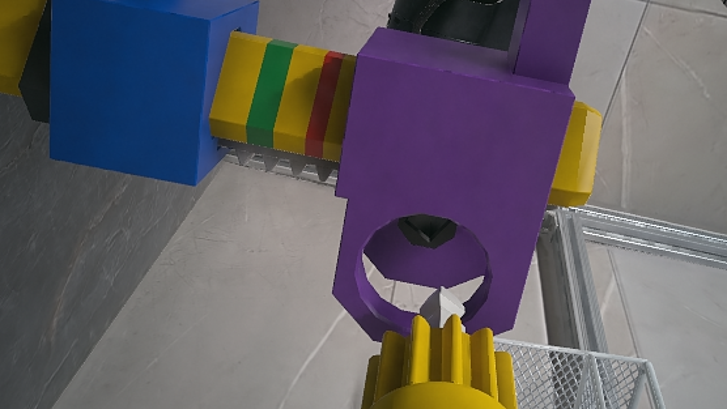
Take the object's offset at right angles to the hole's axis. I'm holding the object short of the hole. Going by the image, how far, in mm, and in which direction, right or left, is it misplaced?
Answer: 4.4 mm, right
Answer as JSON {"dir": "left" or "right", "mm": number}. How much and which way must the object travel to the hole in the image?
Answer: {"dir": "left", "mm": 4.4}
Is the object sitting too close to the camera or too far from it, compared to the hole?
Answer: Too far
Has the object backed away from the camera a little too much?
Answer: Yes
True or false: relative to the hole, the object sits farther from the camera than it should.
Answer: True
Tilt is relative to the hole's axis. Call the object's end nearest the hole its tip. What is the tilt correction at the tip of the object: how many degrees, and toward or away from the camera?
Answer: 5° away from the camera
